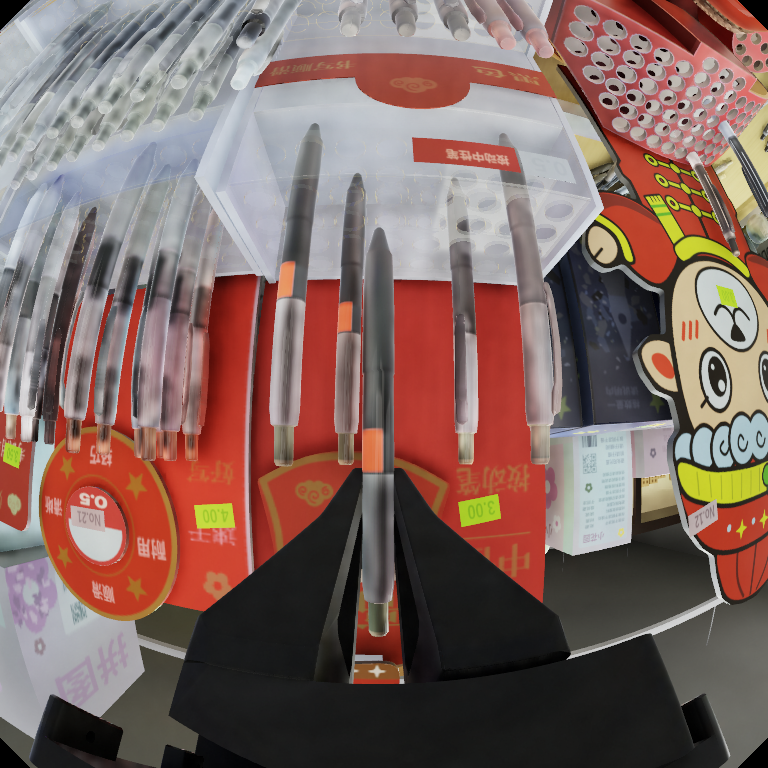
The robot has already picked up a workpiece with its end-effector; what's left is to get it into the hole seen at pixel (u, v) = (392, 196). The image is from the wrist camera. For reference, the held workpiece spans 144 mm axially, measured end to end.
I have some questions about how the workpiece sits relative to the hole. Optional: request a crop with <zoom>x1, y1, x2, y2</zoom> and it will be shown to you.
<zoom>310, 160, 470, 320</zoom>
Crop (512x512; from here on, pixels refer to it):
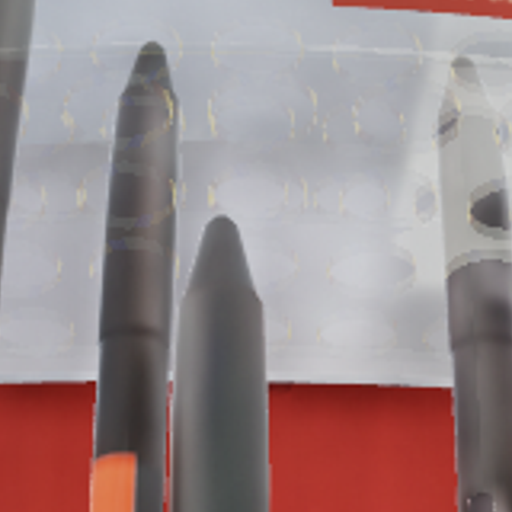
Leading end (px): (221, 220)
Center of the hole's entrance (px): (263, 116)
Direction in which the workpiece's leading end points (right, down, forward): [0.00, -0.97, 0.24]
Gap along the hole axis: 9 mm
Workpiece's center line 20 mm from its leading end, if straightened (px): (219, 360)
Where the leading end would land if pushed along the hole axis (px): (221, 163)

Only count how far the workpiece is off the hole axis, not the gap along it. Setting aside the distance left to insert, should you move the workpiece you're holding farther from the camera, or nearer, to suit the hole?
Nearer
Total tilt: 1°
